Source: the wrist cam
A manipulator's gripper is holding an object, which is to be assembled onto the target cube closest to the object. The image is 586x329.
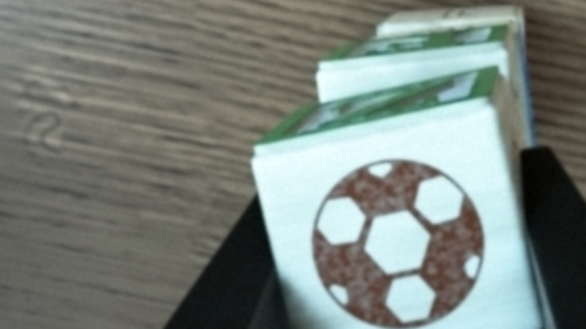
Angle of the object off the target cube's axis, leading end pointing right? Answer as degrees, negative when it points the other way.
1
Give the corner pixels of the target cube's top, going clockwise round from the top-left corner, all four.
(313, 62), (508, 39), (531, 233), (338, 255)
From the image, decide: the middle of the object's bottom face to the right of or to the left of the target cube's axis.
Right
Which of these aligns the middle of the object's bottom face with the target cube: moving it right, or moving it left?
Left
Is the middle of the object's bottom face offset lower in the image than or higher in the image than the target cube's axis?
Lower
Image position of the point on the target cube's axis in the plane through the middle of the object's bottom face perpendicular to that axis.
(414, 167)
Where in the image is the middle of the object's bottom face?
(422, 187)
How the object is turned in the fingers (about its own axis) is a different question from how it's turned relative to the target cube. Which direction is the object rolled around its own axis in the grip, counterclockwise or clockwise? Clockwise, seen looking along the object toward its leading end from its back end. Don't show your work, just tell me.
Counterclockwise
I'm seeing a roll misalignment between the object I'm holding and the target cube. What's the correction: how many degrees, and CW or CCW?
6° CW
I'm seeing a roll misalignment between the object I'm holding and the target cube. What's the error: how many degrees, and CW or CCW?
6° CCW
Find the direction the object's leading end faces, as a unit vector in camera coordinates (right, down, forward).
[0.04, -0.06, 1.00]
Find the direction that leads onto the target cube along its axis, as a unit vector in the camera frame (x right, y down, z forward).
[0.02, -0.06, 1.00]
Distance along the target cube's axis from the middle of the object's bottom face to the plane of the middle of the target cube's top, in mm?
Hard to tell from nearly end-on: about 6 to 26 mm. A look from the side would settle it.
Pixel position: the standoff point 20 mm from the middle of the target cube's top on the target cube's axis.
(411, 176)
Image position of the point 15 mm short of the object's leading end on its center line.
(411, 213)
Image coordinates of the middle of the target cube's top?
(422, 148)
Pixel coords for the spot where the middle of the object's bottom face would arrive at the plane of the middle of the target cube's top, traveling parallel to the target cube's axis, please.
(430, 166)
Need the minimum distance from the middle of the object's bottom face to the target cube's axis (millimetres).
3.0 mm
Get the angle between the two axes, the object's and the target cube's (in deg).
1°
